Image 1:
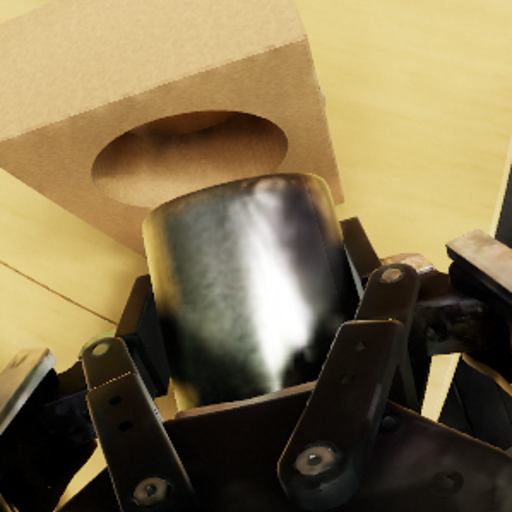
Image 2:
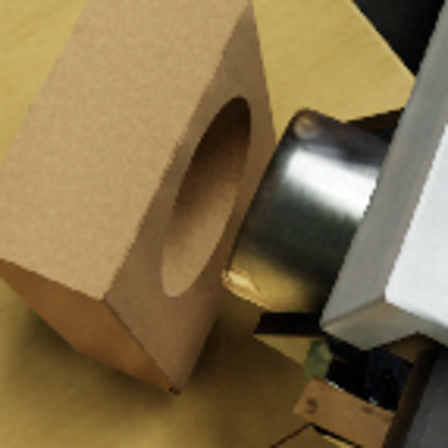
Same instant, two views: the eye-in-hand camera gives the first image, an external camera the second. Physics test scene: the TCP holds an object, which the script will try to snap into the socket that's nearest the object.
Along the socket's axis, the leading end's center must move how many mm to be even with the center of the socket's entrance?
10.9 mm
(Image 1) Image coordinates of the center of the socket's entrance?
(191, 166)
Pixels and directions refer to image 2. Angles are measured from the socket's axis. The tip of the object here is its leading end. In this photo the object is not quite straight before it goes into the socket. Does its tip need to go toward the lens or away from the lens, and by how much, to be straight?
Away from the lens, 10°
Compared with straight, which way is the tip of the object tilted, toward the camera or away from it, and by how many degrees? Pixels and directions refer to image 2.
Toward the camera, 10°
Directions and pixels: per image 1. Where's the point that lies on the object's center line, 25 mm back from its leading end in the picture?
(253, 281)
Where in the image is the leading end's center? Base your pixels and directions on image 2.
(259, 194)
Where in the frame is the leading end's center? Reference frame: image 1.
(233, 200)
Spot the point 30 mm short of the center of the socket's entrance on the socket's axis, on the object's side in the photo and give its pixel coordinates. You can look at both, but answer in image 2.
(307, 234)
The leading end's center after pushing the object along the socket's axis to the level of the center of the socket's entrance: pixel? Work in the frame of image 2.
(225, 181)
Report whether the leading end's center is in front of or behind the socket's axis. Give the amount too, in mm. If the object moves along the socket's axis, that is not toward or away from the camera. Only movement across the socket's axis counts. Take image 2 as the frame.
10.8 mm behind
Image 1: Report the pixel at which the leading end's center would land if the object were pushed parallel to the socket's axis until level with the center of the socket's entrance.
(226, 168)
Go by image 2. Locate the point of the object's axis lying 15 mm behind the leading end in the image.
(306, 215)
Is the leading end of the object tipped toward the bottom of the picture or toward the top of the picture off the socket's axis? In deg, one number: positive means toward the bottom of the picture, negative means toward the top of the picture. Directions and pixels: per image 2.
-5
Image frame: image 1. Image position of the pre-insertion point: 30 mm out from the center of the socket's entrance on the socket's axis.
(209, 261)
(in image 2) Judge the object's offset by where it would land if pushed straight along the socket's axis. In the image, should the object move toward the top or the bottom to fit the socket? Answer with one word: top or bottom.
bottom
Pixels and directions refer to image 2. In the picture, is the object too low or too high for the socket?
It's too high in the picture.
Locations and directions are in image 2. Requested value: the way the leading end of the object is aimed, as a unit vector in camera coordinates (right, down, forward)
[-0.89, -0.41, 0.19]
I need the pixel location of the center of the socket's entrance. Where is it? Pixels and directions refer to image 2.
(209, 197)
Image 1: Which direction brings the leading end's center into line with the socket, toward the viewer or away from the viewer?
Toward
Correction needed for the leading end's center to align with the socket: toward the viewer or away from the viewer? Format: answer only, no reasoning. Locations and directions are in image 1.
Toward
